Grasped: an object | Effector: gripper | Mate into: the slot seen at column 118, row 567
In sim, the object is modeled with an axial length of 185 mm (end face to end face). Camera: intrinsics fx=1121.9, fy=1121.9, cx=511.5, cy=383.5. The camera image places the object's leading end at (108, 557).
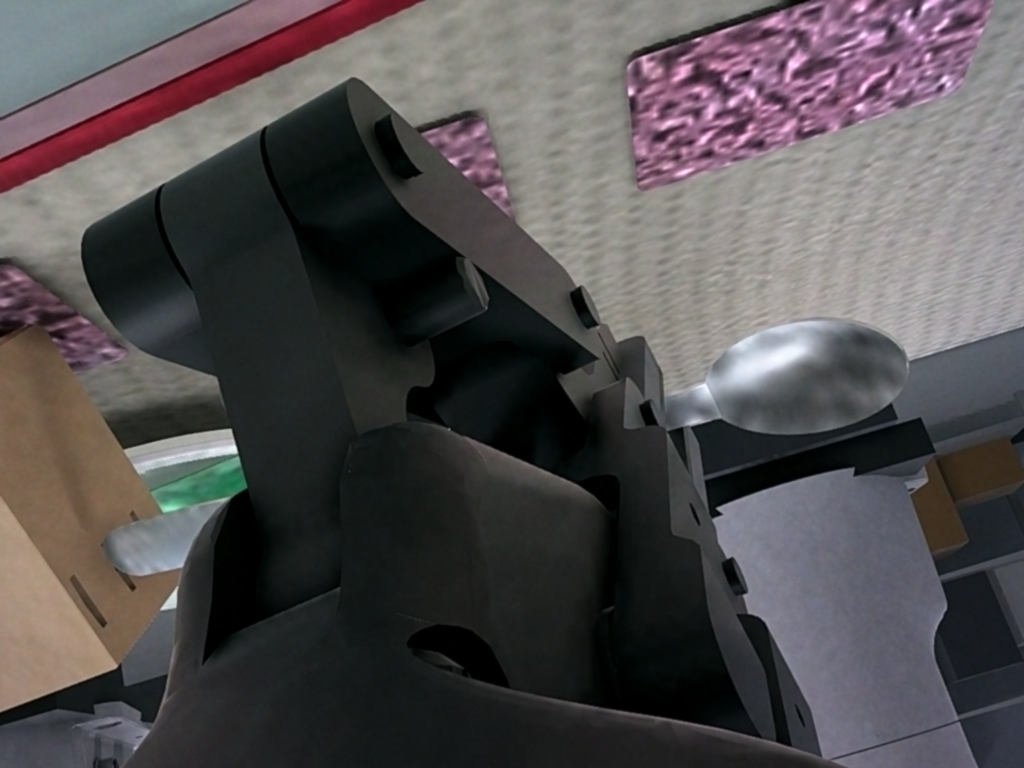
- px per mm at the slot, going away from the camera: 2.7
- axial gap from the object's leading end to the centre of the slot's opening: 6 mm
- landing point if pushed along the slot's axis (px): (88, 565)
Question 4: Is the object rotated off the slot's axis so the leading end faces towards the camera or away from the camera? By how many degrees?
away, 18°
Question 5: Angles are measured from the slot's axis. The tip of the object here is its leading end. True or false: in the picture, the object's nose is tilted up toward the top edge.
True
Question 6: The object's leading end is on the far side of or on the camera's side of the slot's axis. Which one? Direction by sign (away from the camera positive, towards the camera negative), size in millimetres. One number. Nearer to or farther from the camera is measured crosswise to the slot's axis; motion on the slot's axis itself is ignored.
-10
